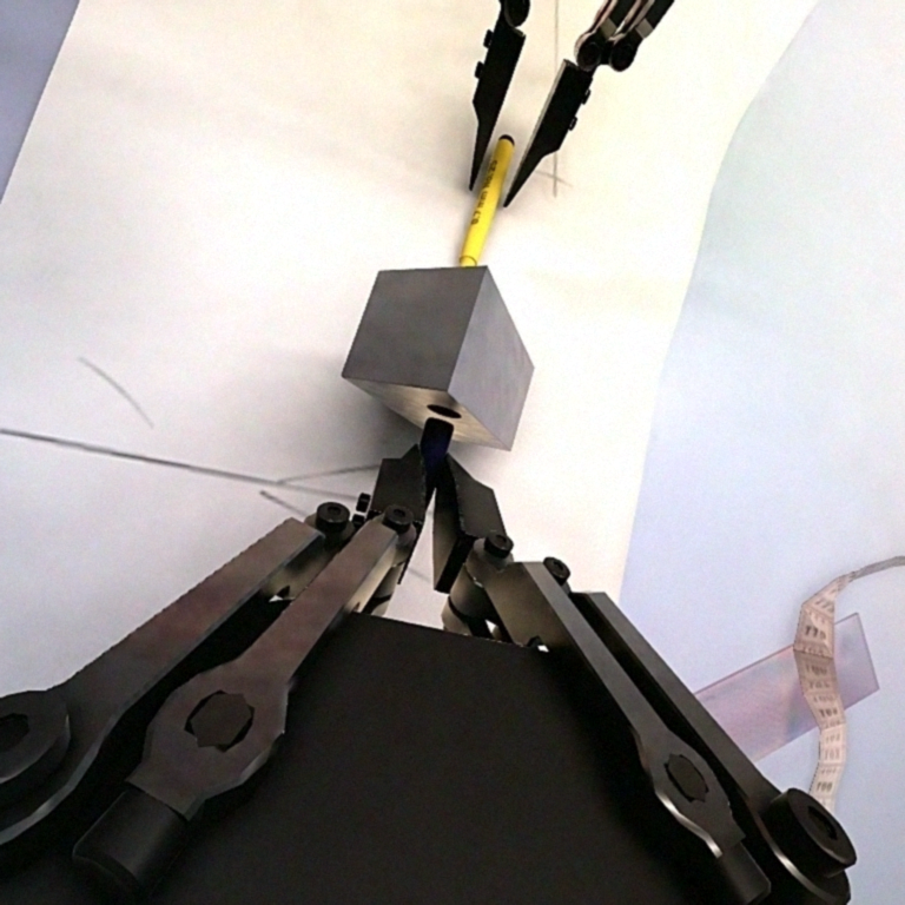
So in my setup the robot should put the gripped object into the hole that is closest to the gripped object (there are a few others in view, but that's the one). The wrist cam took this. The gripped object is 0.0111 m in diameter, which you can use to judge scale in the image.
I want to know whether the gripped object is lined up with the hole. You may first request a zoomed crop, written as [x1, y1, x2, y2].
[390, 390, 510, 510]
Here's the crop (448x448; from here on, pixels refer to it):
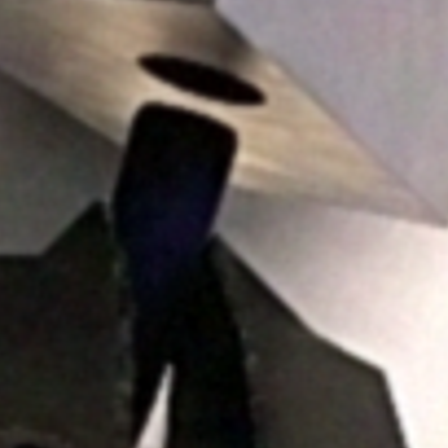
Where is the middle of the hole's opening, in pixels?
(201, 81)
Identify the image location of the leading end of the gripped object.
(189, 119)
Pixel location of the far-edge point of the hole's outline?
(197, 96)
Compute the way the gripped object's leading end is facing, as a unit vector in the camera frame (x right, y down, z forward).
[0.28, -0.95, 0.13]
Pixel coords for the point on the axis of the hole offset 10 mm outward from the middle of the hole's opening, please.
(170, 178)
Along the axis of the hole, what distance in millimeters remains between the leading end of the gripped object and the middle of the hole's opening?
2.4 mm
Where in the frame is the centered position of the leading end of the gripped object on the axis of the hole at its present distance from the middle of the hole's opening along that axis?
(194, 103)
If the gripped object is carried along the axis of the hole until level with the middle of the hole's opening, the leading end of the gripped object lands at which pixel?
(196, 98)
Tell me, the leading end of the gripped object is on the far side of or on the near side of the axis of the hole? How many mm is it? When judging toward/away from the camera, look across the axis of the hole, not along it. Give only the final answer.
far side, 7.6 mm
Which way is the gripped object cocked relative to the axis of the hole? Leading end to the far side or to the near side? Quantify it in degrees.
0°
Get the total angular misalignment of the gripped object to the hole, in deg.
1°
